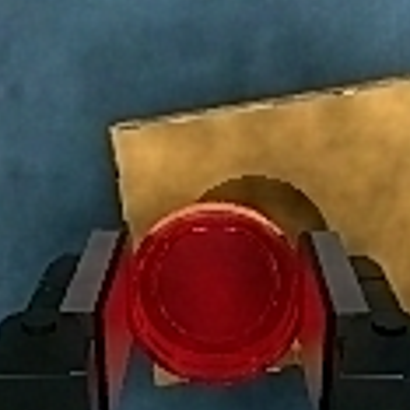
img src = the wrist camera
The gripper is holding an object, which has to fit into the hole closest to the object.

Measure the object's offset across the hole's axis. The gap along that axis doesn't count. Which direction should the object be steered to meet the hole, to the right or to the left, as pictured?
It should be steered to the right.
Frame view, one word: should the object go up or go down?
down
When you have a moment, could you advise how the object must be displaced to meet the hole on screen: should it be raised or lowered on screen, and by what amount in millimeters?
Lowered, 1.6 mm
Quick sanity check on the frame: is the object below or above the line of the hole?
Above
